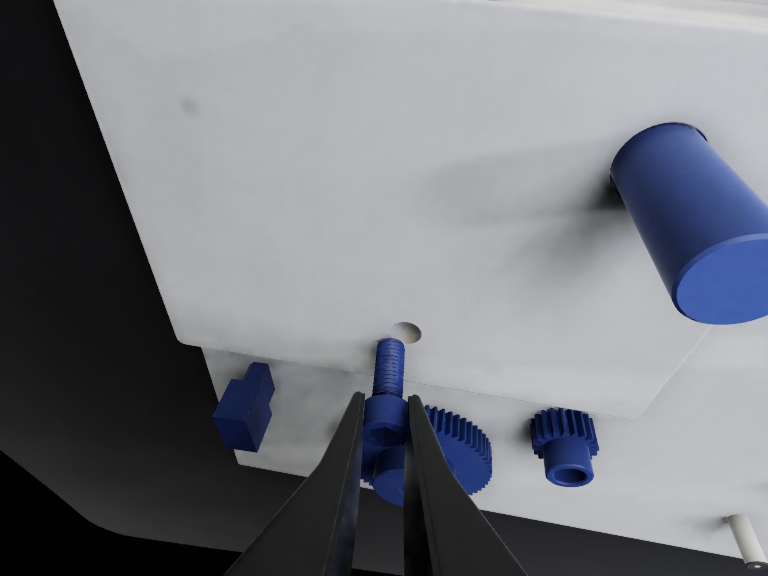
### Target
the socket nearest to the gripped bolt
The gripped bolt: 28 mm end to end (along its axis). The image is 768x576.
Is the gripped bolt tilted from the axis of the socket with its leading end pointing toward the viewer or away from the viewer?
Toward
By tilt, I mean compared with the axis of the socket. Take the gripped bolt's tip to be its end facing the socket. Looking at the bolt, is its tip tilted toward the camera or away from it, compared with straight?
toward
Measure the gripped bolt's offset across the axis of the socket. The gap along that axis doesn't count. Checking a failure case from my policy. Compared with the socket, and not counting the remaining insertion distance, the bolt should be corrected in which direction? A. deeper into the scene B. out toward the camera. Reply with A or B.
B
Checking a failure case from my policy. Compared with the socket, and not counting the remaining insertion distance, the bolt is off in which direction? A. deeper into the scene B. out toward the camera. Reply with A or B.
A
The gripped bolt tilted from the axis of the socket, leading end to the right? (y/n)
No
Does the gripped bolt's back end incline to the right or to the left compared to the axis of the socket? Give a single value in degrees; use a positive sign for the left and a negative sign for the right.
-5
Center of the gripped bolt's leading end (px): [391, 346]
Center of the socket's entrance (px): [405, 333]
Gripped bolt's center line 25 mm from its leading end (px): [385, 423]
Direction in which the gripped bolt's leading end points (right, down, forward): [0.07, -0.69, 0.72]
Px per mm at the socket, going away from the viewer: 2.4
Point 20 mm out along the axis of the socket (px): [396, 390]
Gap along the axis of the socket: 1.1 mm
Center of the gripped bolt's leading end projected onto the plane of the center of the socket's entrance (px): [391, 344]
